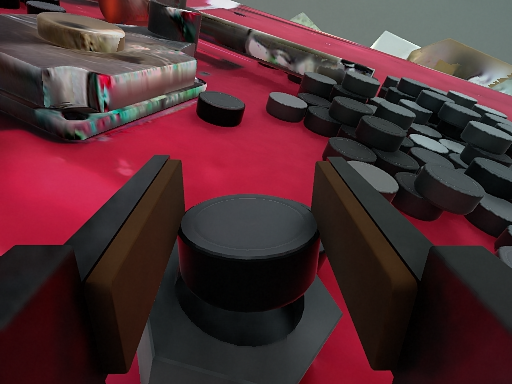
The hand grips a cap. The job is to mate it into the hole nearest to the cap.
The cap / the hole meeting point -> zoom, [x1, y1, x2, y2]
[100, 104, 380, 384]
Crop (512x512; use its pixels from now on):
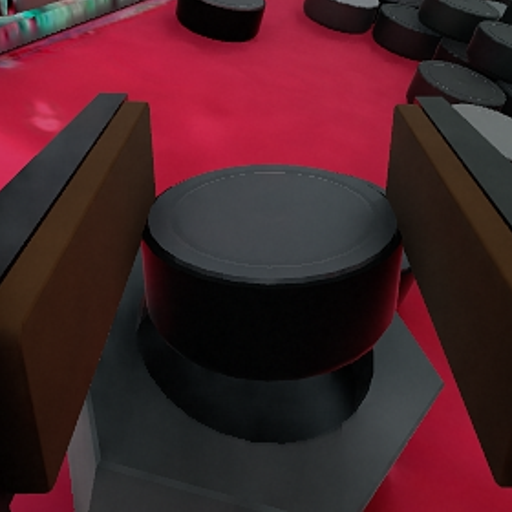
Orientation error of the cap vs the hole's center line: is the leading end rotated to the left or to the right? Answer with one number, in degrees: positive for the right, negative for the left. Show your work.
Leading end at (272, 298)
10 mm back along its center line: (272, 236)
If it were straight, that would be at (290, 247)
The difference has a component of 20.4 px to the left
At about 7.42 px/mm, that's 20.4 / 7.42 = 2.7 mm
Its top leans asin(2.7 / 10) = 16° that way, so its leading end points to the right
So: 16
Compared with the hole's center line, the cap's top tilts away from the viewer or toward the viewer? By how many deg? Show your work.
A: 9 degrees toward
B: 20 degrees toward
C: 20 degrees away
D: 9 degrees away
If it were straight, the cap would be seen about 46° from end-on
It's seen about 55° from end-on
Its top leans 55 - 46 = 9° away from the viewer, so its leading end points toward the viewer
So: D
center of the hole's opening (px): (259, 328)
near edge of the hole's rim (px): (221, 433)
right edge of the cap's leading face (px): (394, 313)
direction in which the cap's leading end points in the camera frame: [-0.02, 0.93, 0.37]
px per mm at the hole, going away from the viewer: 5.2
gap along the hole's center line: 6.2 mm
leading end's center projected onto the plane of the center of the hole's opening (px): (261, 327)
